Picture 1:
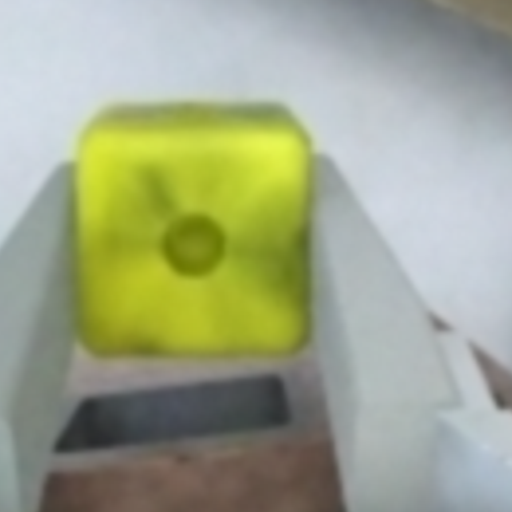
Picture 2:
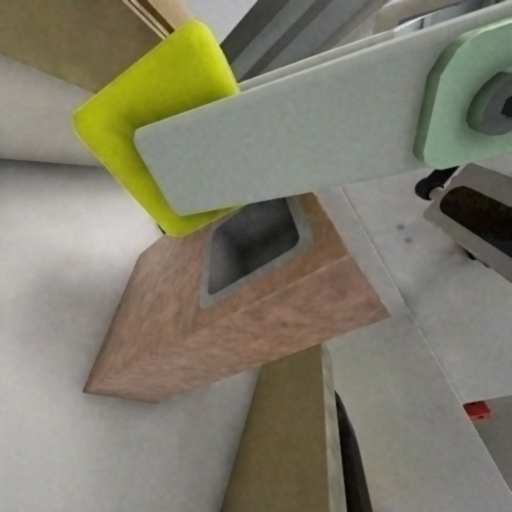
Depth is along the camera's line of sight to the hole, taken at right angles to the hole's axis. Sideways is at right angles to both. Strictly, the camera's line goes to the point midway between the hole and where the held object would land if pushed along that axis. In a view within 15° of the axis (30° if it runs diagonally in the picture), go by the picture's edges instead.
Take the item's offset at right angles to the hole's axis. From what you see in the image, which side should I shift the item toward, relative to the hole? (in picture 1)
The left
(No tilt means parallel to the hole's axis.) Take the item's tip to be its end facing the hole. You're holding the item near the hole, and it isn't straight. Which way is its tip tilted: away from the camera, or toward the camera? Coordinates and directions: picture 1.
away
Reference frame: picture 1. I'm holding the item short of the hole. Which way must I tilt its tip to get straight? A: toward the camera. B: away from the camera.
A
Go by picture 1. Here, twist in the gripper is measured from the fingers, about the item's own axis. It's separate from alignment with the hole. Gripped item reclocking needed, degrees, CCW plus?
-2°
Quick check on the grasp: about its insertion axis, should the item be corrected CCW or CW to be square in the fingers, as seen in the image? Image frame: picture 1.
CW
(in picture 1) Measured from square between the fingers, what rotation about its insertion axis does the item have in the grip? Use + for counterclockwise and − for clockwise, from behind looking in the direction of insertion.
2°
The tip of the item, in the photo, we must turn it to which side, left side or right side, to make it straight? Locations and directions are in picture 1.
right
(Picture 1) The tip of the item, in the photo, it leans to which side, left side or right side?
left
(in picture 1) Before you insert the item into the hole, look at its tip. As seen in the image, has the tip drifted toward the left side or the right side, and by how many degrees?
The left side, 6 degrees
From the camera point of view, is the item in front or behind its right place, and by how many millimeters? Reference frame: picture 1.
In front, 4.3 mm
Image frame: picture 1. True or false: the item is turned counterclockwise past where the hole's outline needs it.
True
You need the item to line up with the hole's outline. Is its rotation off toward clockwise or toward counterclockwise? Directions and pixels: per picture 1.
It's off toward counterclockwise.
